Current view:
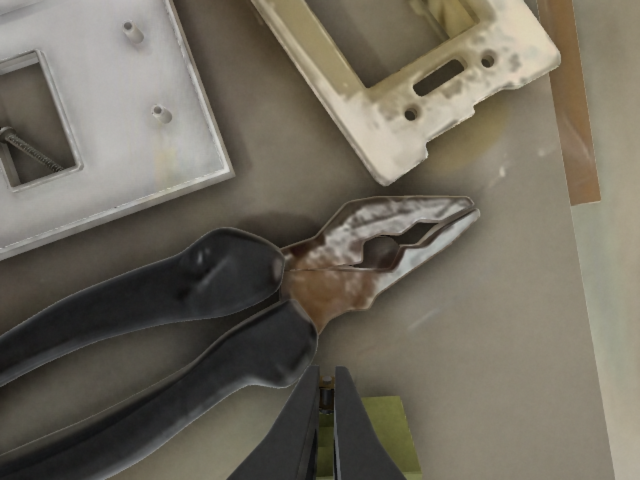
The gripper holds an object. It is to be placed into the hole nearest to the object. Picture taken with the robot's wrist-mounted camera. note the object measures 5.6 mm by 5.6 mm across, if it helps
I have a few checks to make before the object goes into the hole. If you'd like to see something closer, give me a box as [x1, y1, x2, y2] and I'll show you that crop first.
[230, 320, 390, 480]
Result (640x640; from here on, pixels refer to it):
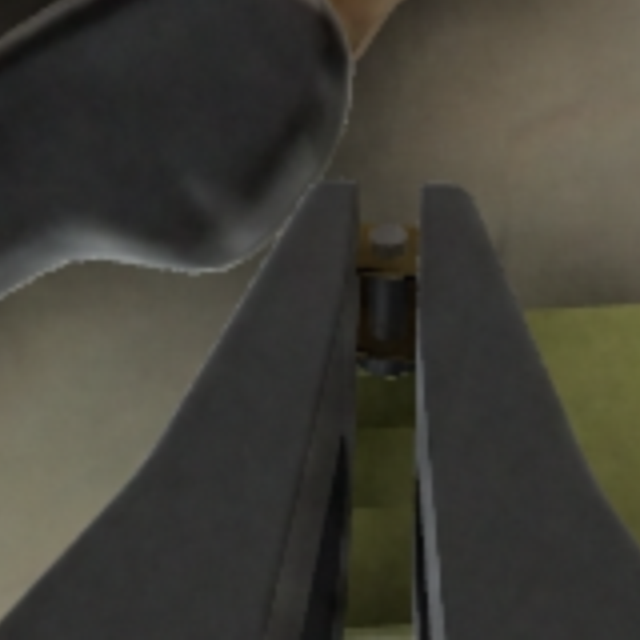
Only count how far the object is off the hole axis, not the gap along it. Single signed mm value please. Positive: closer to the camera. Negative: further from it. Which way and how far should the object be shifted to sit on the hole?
-3
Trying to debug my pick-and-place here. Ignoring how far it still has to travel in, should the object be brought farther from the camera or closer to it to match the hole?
Farther
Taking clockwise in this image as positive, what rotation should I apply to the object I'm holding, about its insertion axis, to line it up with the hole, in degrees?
-10°
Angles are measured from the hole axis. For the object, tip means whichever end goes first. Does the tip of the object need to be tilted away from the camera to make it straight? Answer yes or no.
yes
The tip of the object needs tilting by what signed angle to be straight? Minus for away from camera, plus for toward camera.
-13°
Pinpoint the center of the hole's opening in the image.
[392, 437]
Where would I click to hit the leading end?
[389, 365]
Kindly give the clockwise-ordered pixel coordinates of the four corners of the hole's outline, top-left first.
[316, 378], [458, 370], [475, 501], [319, 510]
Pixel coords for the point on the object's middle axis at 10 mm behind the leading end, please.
[388, 237]
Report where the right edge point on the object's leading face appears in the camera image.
[425, 365]
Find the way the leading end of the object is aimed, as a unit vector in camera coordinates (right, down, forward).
[0.01, 0.98, 0.22]
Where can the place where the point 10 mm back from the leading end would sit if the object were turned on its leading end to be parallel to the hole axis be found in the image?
[387, 260]
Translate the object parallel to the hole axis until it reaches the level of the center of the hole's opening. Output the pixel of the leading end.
[391, 476]
